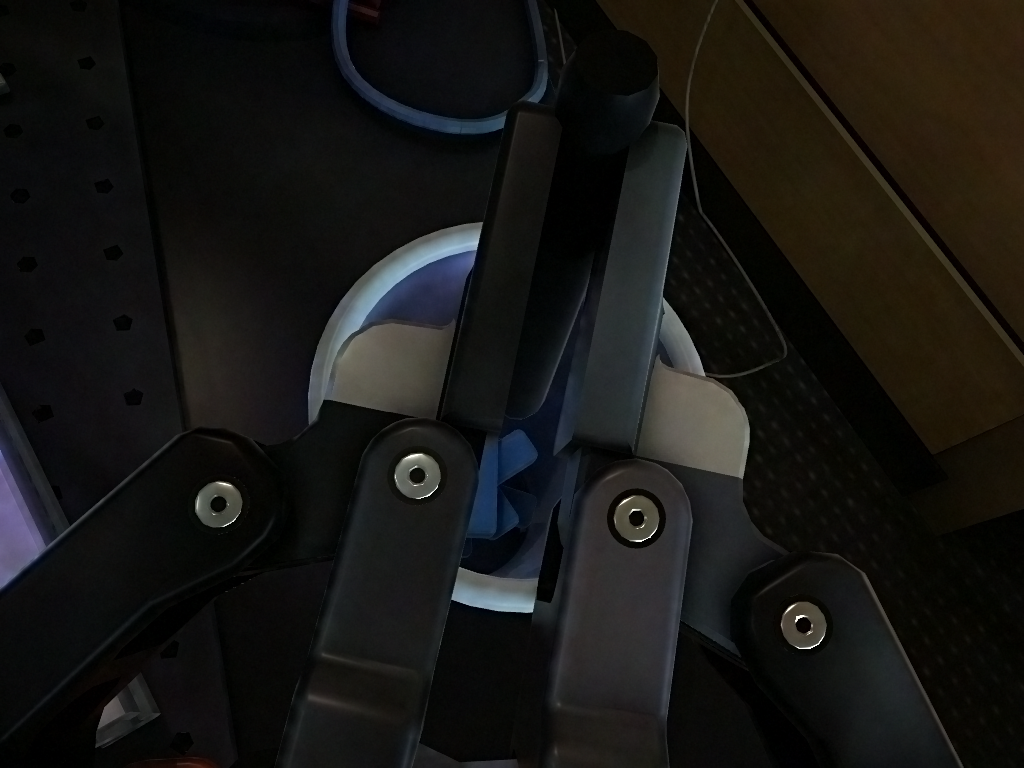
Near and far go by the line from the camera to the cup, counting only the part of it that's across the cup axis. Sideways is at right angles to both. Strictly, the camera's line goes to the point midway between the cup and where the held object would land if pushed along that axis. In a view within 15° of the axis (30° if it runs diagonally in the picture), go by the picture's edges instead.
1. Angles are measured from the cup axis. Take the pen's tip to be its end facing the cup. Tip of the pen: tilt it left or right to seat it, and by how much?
Left by 5°
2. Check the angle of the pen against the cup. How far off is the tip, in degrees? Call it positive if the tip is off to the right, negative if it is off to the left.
+5°
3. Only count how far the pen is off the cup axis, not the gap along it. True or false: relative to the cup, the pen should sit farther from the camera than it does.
True
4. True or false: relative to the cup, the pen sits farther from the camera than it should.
False
